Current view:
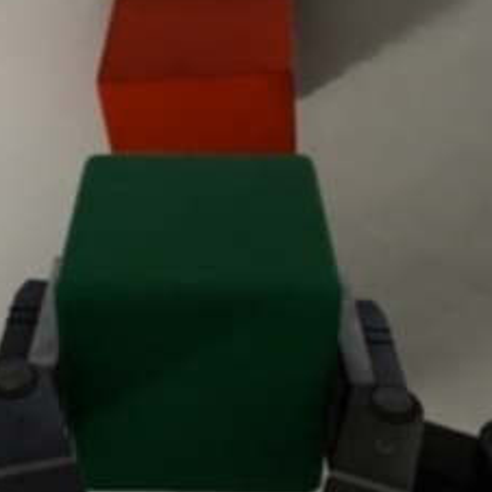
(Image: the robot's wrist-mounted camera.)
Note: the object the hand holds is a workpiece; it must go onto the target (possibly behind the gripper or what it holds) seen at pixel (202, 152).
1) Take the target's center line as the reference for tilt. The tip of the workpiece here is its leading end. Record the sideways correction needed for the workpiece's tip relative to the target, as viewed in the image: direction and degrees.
Right, 2°

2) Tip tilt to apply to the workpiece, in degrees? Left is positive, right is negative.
-2°

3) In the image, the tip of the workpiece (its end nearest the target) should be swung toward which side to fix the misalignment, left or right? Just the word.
right

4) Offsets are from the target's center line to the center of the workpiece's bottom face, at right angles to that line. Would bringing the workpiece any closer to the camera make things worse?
Yes

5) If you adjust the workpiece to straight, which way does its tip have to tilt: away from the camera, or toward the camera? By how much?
Toward the camera, 14 degrees

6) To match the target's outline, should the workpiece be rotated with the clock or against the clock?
against

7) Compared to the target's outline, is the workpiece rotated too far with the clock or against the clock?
with
